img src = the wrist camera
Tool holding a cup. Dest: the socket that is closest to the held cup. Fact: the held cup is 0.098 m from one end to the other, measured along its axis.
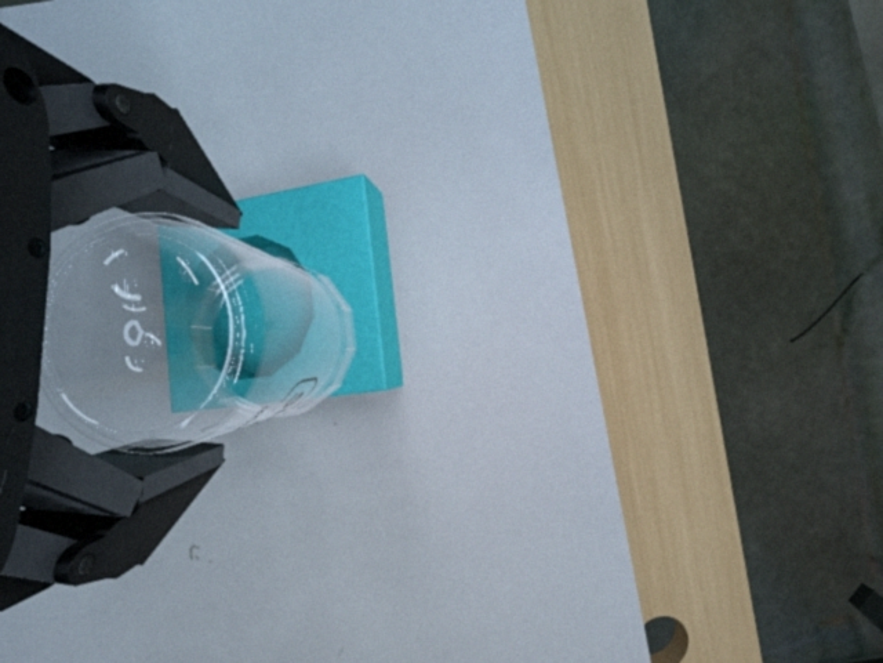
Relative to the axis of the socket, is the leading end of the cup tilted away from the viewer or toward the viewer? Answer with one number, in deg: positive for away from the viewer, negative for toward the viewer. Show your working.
If it were straight, the cup would be seen about 31° from end-on
It's seen about 24° from end-on
Its tail end leans 31 - 24 = 7° toward the viewer, so its leading end points away from the viewer
Answer: +7

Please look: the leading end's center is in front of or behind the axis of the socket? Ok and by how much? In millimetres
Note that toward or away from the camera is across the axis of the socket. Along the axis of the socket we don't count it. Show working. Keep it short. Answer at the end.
Leading end at [282, 338], socket at [247, 307]
Gap along the axis ≈ 5.9 mm
Pushed straight in, it lands at [288, 338]
Its miss has a component of 44.7 px toward the viewer
Scale that way ≈ 1.72 px/mm
Offset = 44.7 / 1.72 = 26.0 mm
Answer: in front, 26.0 mm

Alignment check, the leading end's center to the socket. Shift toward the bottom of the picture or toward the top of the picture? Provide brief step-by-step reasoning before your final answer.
Leading end at [282, 338], socket at [247, 307]
Gap along the axis ≈ 5.9 mm
Pushed straight in, it lands at [288, 338]
Its miss has a component of 27.0 px toward the bottom of the picture
Scale that way ≈ 1.91 px/mm
Offset = 27.0 / 1.91 = 14.1 mm
Answer: up

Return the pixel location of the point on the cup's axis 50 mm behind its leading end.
[228, 335]

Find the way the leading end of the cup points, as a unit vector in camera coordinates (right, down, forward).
[0.07, 0.04, 1.00]

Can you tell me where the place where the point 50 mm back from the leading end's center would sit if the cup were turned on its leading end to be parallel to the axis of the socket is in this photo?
[212, 335]
